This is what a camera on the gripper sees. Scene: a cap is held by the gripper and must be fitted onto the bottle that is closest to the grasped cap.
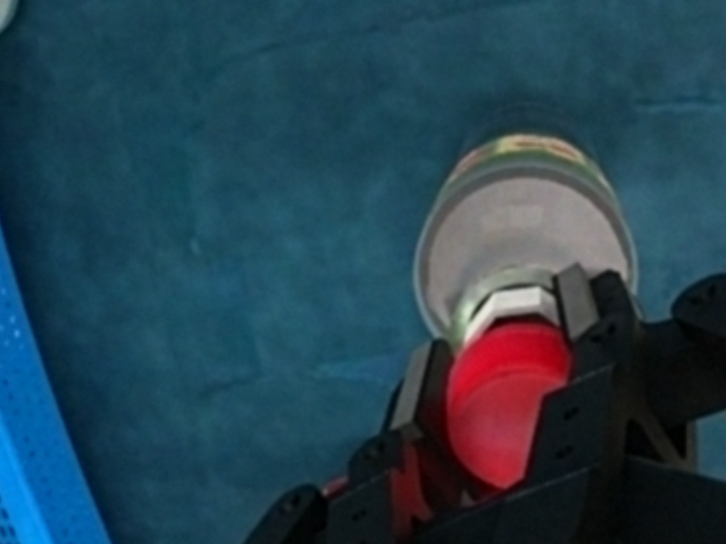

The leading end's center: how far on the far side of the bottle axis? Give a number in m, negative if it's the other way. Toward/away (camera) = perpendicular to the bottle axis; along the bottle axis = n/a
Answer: 0.0047
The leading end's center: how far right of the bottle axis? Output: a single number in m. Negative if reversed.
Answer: 0.0002
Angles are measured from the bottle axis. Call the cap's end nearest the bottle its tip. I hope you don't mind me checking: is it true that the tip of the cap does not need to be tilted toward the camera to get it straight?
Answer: Yes
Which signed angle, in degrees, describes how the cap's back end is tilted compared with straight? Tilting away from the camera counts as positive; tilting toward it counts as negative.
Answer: +6°
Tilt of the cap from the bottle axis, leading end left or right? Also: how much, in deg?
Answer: left, 1°
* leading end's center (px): (524,391)
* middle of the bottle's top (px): (523,360)
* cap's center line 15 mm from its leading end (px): (525,429)
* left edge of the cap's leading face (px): (448,390)
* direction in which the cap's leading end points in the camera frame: [0.01, -0.22, 0.98]
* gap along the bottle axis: 0.0050 m
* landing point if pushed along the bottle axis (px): (524,381)
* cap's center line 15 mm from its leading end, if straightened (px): (523,422)
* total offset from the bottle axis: 0.0047 m
